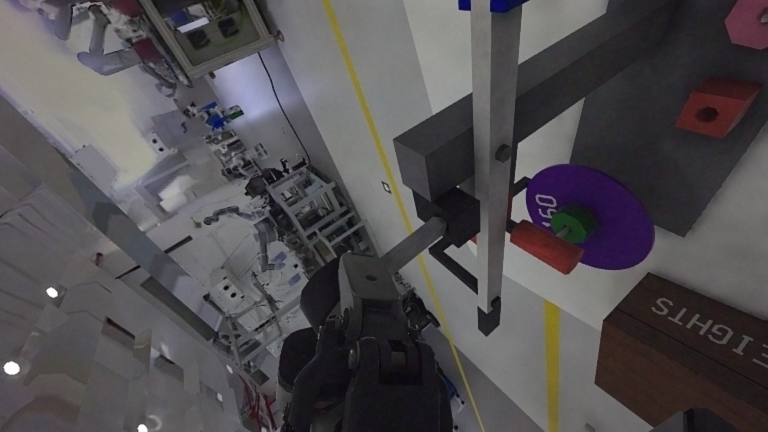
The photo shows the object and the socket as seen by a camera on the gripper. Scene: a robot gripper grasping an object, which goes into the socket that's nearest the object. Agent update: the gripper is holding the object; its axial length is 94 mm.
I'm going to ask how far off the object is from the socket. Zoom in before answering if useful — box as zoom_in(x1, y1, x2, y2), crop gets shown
zoom_in(370, 160, 470, 260)
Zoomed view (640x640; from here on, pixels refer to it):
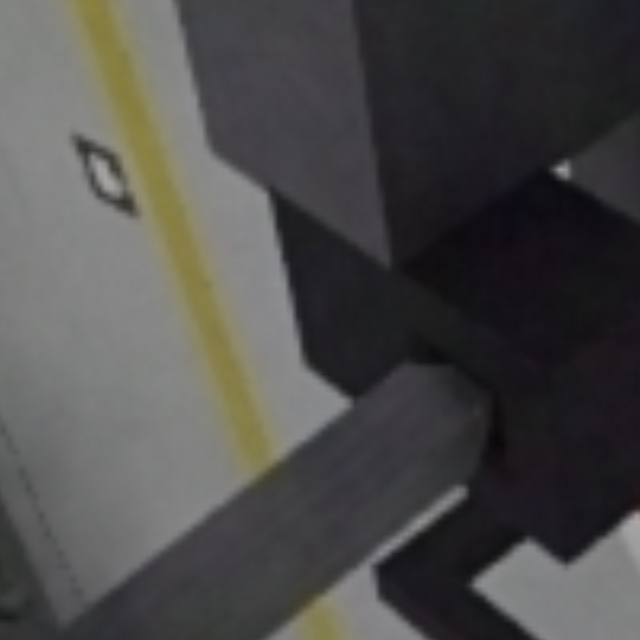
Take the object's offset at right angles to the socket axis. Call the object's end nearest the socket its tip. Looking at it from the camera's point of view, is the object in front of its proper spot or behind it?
front
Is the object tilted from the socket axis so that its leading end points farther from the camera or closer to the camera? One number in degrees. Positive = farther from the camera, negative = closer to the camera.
0
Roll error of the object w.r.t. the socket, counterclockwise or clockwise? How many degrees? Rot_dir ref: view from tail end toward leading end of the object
Hard to tell from this view: probably between 30° clockwise and 1° counterclockwise. A closer look or another angle would help.
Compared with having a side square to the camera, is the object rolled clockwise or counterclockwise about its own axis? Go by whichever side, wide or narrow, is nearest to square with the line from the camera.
counterclockwise
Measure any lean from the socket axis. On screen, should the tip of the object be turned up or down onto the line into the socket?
down
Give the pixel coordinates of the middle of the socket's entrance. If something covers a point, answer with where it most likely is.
(456, 403)
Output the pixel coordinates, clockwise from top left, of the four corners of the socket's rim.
(408, 330), (495, 392), (504, 476), (421, 413)
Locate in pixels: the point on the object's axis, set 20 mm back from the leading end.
(313, 517)
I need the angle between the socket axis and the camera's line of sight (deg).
66
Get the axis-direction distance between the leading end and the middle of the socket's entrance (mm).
2
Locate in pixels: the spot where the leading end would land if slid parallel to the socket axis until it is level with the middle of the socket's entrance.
(490, 379)
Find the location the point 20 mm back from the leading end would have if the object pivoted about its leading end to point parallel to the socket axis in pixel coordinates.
(309, 512)
